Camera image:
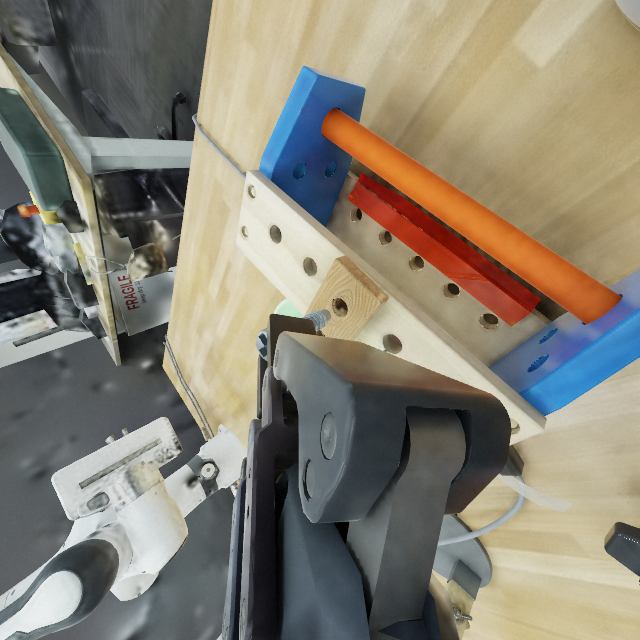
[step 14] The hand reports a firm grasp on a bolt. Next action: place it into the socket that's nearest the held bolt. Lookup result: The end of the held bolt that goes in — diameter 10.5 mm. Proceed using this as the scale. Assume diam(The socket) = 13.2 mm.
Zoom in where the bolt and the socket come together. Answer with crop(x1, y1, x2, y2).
crop(270, 260, 370, 360)
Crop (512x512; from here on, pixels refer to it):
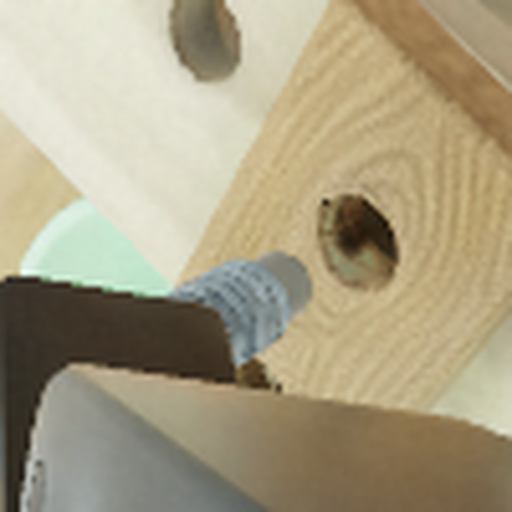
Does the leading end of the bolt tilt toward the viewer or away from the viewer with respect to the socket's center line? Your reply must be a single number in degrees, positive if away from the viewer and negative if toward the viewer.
11
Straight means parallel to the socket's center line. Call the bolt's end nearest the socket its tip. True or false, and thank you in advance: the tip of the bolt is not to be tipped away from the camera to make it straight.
True
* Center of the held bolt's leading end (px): (285, 282)
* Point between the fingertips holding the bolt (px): (76, 409)
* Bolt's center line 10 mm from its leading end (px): (240, 308)
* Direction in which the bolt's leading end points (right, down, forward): [0.53, -0.32, 0.78]
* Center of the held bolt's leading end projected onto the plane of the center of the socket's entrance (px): (363, 239)
